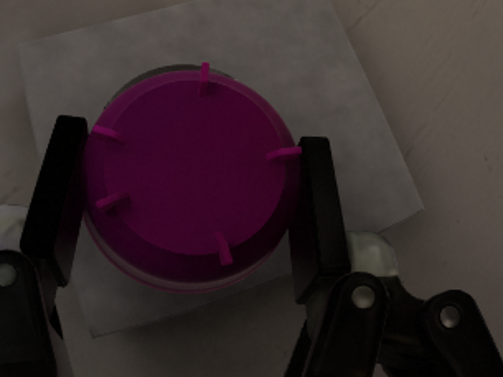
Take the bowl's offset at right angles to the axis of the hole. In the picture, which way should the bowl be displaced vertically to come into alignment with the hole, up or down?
Up
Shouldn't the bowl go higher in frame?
Yes
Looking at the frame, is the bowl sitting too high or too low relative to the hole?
Too low
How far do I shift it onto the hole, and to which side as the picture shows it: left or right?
1.6 mm to the right
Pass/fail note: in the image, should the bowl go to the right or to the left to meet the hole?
To the right
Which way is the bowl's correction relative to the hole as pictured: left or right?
Right
